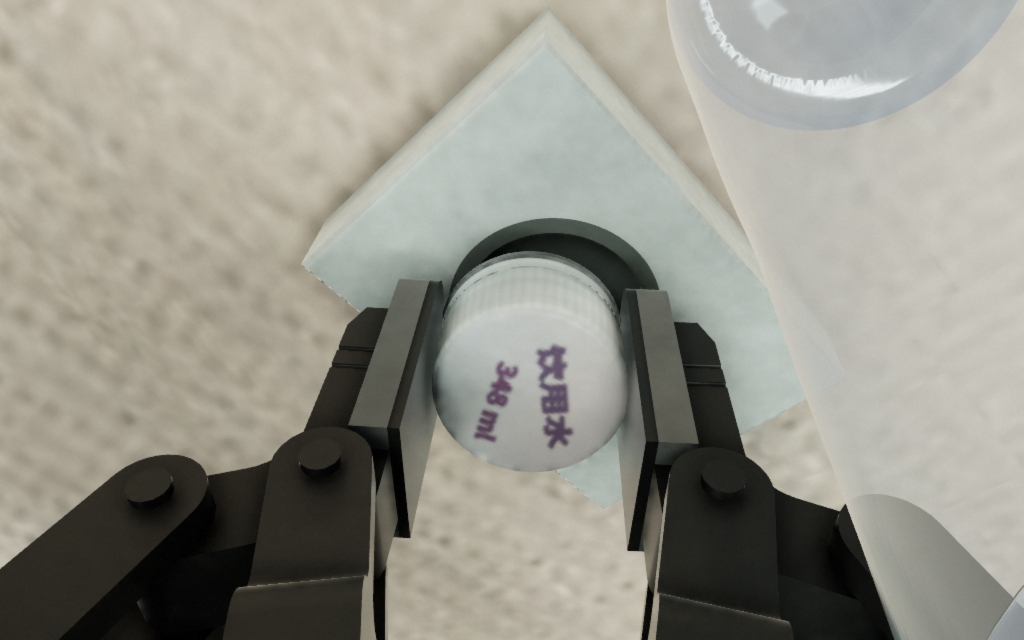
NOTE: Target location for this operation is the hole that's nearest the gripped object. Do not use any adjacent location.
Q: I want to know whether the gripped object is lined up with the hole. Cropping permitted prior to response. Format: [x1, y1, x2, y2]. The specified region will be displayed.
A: [320, 130, 680, 490]
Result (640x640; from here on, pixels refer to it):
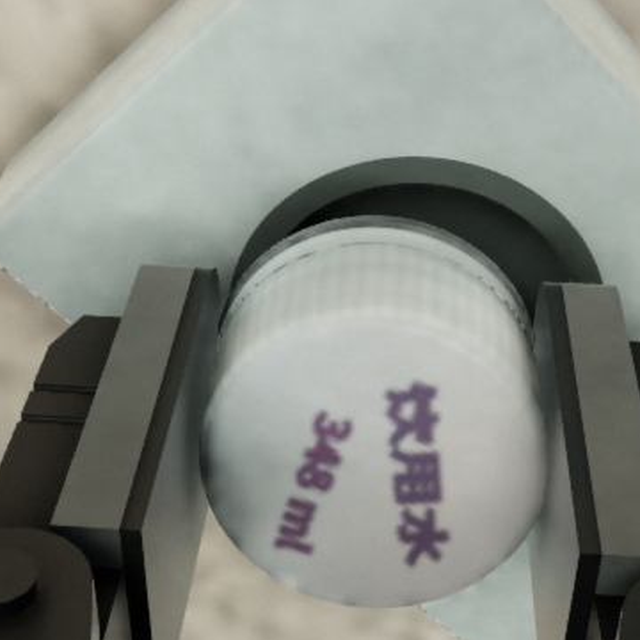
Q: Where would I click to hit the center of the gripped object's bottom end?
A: (374, 364)
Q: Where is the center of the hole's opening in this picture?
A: (416, 323)
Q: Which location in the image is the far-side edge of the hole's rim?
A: (405, 446)
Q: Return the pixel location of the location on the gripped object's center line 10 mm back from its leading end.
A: (370, 416)
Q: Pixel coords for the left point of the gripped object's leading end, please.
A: (214, 353)
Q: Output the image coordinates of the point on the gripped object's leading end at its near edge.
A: (384, 214)
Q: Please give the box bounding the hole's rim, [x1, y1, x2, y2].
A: [256, 183, 577, 445]
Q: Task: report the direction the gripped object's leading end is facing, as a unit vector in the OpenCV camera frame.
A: [0.06, -0.45, 0.89]
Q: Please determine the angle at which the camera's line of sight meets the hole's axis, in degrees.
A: 35
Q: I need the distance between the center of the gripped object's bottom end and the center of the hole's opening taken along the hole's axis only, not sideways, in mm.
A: 10
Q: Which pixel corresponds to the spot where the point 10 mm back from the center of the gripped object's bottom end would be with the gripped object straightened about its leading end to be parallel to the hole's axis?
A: (368, 430)
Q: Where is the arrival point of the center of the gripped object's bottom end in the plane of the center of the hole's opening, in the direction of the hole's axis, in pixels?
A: (380, 308)
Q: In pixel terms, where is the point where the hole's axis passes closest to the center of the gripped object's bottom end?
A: (412, 380)
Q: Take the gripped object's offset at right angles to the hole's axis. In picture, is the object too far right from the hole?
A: No
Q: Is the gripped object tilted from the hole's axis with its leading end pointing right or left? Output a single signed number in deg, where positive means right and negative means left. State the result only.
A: -1
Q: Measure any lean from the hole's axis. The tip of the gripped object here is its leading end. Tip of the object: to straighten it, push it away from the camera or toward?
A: Toward
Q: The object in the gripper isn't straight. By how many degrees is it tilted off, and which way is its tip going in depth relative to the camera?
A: 9°, tip away from the camera
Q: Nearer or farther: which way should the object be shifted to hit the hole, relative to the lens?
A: Farther
